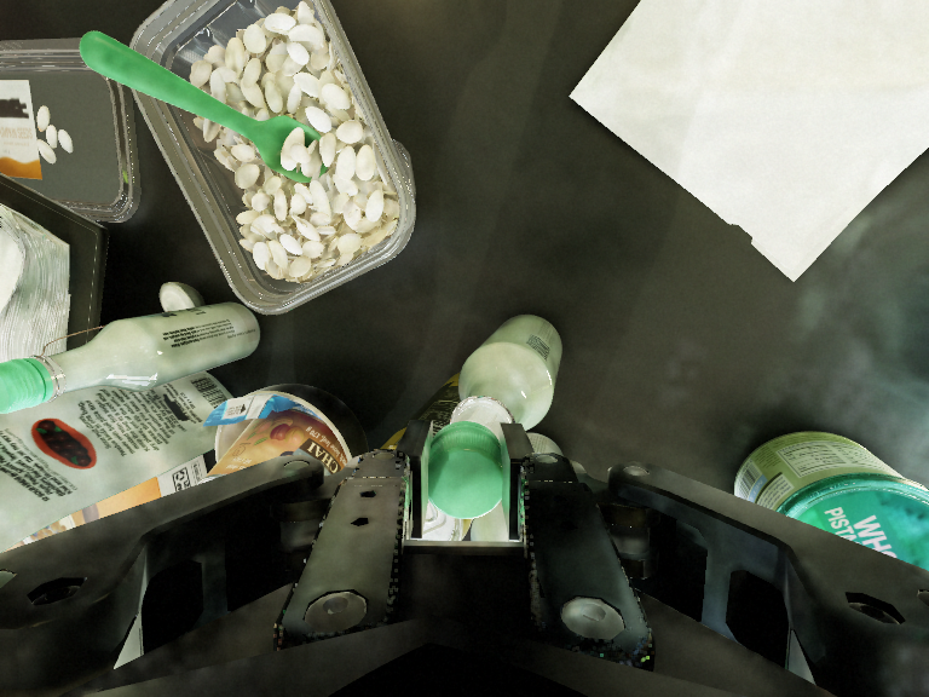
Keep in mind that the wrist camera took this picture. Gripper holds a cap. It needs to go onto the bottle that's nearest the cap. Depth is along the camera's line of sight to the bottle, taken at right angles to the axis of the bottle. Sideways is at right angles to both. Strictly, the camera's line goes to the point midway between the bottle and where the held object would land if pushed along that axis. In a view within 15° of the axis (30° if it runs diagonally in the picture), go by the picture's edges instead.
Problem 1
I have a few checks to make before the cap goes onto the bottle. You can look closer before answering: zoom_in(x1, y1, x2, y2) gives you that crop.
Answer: zoom_in(420, 400, 550, 530)
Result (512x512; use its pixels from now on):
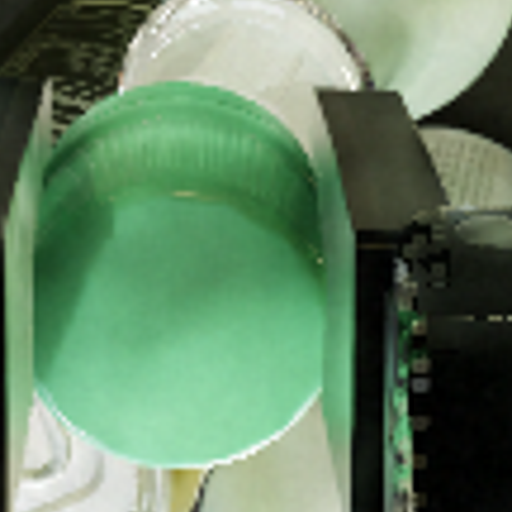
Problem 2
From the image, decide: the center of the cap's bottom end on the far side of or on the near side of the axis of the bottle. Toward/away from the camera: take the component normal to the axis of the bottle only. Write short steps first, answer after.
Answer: Leading end at (179, 214), bottle at (206, 182)
Gap along the axis ≈ 9.7 mm
Pushed straight on, it lands at (206, 166)
Its miss has a component of 14.5 px to the near side
Scale that way ≈ 9.72 px/mm
Offset = 14.5 / 9.72 = 1.5 mm
So: Near side
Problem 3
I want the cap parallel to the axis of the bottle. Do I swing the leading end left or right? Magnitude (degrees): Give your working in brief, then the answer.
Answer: Leading end at (179, 214)
10 mm back along its center line: (177, 276)
If it were straight, that would be at (147, 271)
The difference has a component of 28.9 px right
At about 12.52 px/mm, that's 28.9 / 12.52 = 2.3 mm
Its tail end leans asin(2.3 / 10) = 13° that way, so its leading end points left
So: Right, 13 deg
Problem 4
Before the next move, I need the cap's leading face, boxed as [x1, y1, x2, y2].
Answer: [34, 79, 324, 343]
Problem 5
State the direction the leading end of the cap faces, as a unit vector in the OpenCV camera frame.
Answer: [0.01, -0.26, 0.97]
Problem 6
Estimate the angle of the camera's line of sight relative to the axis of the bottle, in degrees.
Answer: 30 deg
